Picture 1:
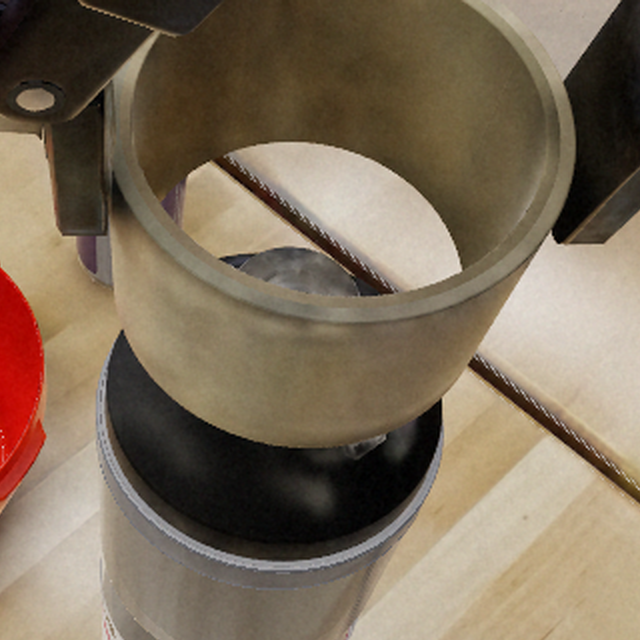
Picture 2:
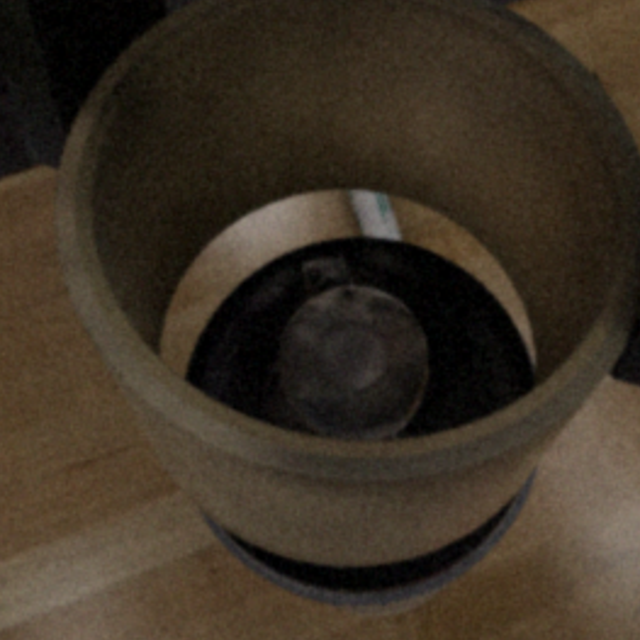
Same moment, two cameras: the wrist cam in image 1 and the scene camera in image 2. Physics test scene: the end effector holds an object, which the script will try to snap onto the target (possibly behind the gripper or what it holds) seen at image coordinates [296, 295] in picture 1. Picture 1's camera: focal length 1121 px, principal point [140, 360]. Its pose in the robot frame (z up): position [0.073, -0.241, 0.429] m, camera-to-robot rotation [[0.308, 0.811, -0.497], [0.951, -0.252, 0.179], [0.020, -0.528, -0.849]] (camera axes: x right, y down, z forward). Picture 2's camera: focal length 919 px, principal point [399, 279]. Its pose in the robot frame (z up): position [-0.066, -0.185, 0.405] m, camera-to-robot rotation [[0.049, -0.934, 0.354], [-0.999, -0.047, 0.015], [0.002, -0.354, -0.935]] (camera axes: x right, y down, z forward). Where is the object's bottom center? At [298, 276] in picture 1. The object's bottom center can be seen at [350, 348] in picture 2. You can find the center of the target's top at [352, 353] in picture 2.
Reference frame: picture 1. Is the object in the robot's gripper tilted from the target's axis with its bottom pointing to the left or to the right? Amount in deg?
0°
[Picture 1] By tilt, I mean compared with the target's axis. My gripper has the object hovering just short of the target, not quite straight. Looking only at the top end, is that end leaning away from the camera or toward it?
Toward the camera.
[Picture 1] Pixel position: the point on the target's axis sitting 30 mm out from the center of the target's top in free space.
[322, 183]
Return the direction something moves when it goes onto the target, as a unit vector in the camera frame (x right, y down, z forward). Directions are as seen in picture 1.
[-0.02, 0.53, 0.85]
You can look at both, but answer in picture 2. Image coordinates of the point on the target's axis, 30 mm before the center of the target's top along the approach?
[341, 286]
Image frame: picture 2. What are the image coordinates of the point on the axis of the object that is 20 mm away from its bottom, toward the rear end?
[355, 291]
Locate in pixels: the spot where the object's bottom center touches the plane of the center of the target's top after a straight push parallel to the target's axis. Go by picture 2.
[352, 357]
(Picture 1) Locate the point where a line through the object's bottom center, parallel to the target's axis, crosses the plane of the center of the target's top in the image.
[294, 292]
